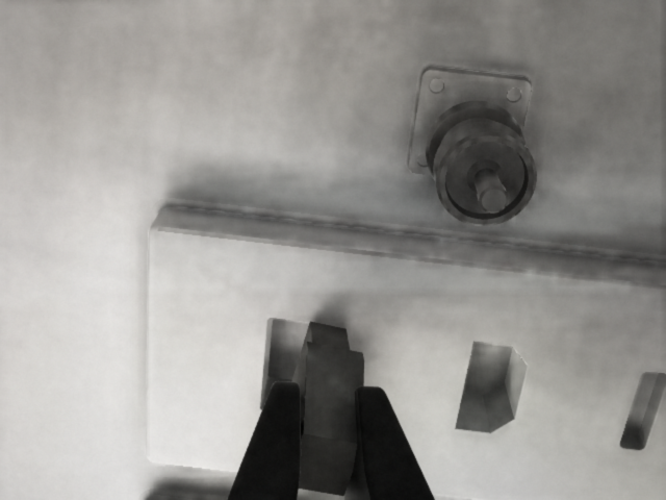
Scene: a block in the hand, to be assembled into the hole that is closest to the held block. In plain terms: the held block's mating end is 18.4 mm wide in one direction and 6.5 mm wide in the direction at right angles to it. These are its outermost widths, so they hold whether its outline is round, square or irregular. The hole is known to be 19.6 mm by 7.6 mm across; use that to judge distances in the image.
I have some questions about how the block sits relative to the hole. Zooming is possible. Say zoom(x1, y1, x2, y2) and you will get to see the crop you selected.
zoom(190, 230, 460, 500)
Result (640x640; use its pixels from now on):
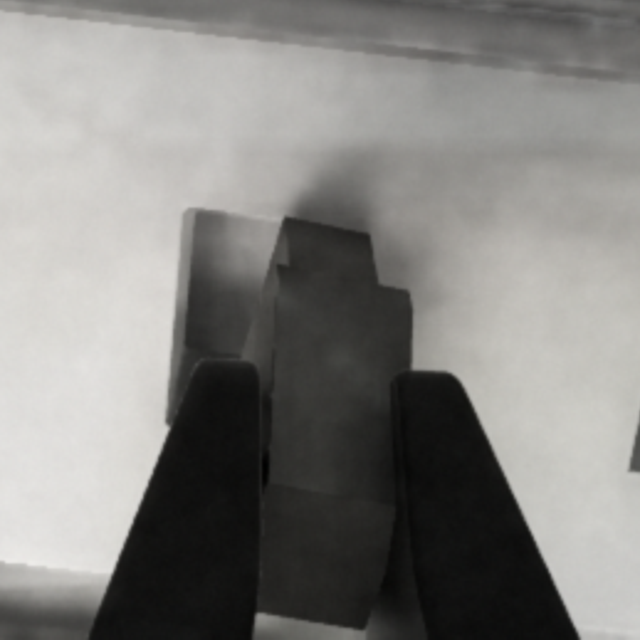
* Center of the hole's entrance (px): [224, 326]
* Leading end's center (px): [294, 331]
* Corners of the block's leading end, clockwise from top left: [284, 215], [370, 234], [303, 439], [220, 424]
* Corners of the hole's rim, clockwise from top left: [183, 207], [287, 219], [263, 438], [165, 427]
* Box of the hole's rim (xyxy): [165, 207, 287, 438]
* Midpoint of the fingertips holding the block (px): [301, 400]
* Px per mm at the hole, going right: 13.4
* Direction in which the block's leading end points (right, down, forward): [-0.08, -0.41, 0.91]
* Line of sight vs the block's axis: 33°
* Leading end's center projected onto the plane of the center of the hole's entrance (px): [295, 323]

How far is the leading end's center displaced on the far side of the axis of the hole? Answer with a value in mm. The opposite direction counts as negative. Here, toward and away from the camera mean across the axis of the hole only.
-1.2

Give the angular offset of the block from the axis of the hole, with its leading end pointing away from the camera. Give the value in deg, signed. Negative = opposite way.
2

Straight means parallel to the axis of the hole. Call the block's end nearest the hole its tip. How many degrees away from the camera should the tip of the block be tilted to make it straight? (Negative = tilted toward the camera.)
-2°

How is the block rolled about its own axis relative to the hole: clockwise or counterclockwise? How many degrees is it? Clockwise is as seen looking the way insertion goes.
Clockwise, 10°

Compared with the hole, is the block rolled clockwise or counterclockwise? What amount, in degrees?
Clockwise, 10°

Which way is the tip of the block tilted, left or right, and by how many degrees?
Left, 7 degrees

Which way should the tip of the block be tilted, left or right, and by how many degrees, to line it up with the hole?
Right, 7 degrees

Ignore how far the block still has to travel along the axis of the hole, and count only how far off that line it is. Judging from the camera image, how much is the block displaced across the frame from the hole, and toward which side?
5.2 mm toward the right

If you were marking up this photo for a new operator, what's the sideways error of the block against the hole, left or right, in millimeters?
Right, 5.2 mm

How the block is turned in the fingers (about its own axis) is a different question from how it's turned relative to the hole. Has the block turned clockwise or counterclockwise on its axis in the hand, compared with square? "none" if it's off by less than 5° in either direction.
Clockwise

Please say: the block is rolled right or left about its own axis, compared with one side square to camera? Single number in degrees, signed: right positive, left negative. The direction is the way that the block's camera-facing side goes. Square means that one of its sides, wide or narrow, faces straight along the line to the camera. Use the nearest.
20
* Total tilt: 7°
